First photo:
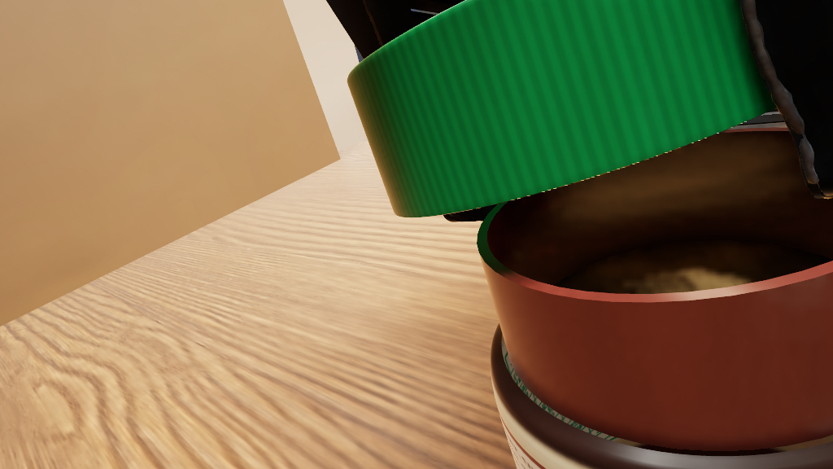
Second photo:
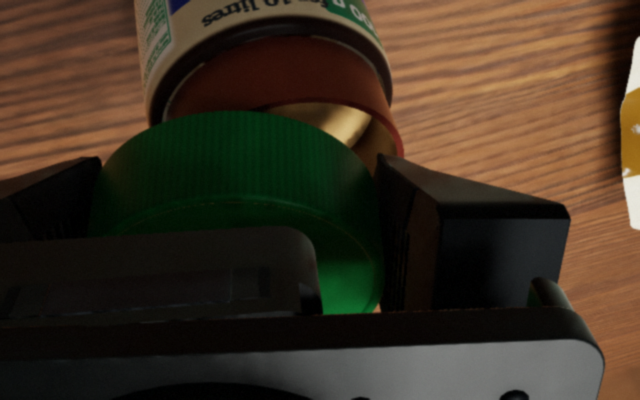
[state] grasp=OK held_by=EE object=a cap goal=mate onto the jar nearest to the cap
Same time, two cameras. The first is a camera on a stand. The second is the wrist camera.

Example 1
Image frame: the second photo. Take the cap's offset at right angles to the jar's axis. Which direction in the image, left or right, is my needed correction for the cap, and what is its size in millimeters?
Right, 15 mm
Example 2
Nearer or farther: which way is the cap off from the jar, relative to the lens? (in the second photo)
Nearer
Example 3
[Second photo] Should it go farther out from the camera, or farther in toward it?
Farther out from the camera, 3 mm.
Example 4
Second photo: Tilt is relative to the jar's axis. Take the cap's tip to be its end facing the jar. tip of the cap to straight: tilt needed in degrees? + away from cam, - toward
-4°
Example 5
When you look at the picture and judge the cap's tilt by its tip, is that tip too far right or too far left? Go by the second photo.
The tip is too far right.
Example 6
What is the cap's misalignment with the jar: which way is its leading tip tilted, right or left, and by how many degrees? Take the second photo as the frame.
Right, 9 degrees
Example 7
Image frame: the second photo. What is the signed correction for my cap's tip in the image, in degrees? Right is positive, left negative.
-9°
